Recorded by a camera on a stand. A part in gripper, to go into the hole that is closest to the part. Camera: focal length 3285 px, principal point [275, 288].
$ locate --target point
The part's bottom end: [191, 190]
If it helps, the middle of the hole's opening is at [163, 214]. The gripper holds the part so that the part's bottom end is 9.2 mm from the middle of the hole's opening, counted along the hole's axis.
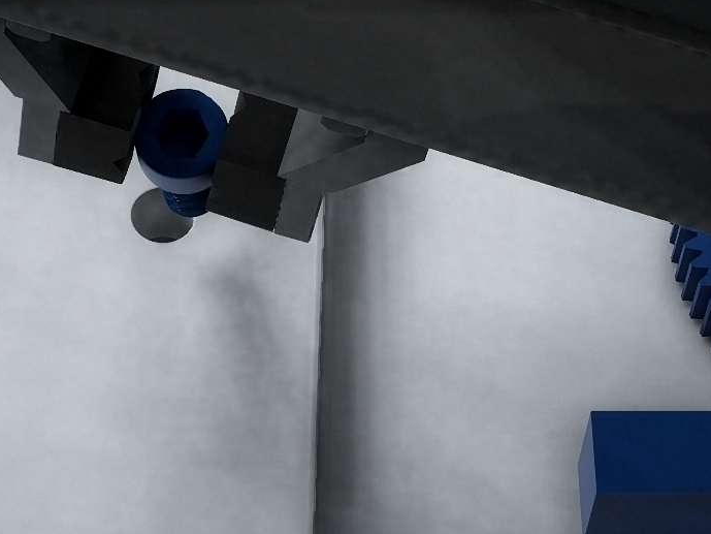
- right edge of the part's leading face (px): [220, 189]
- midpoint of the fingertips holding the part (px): [177, 160]
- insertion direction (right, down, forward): [-0.03, 0.49, 0.87]
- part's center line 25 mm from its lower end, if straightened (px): [193, 93]
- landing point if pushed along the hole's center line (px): [191, 223]
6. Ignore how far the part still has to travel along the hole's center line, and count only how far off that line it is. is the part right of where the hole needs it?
yes
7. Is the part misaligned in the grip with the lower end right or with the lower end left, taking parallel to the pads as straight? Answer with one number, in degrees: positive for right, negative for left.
+4.7
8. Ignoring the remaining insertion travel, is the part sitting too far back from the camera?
No.
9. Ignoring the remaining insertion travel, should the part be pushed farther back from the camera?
Yes.
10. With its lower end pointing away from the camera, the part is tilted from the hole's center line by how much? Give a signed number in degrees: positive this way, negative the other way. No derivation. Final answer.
+15.7
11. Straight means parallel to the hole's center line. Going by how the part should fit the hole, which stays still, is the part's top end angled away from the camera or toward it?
The top end is angled 15.7 degrees toward the camera.
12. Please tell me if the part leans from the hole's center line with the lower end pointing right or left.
right
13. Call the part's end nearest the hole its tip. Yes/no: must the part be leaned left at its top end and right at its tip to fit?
no
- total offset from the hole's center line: 4 mm
